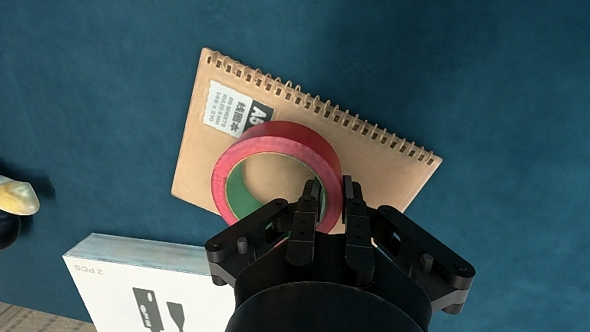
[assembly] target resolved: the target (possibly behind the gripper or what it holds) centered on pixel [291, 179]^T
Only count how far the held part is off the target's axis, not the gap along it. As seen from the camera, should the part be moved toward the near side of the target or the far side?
far

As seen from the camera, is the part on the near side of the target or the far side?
near

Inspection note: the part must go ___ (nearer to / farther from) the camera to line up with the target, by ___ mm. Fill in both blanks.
Farther from, 2.4 mm

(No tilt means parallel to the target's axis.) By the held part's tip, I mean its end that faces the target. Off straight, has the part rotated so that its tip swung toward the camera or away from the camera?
Toward the camera

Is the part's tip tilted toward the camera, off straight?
Yes.

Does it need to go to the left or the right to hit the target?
right
